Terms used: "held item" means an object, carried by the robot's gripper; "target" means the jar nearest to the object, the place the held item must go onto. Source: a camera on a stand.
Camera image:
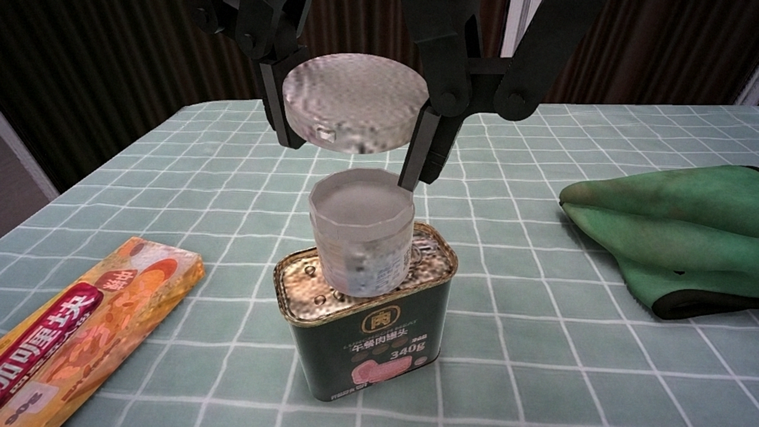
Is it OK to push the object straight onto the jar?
No. Swing the object's top 4° left and 10° to the far side, pivoting on its bottom. Then guide it straight on.
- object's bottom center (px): [357, 110]
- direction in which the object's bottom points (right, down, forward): [-0.07, 0.67, 0.74]
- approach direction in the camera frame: [0.02, 0.79, 0.61]
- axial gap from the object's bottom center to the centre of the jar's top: 39 mm
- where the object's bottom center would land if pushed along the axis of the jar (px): [361, 192]
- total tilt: 11°
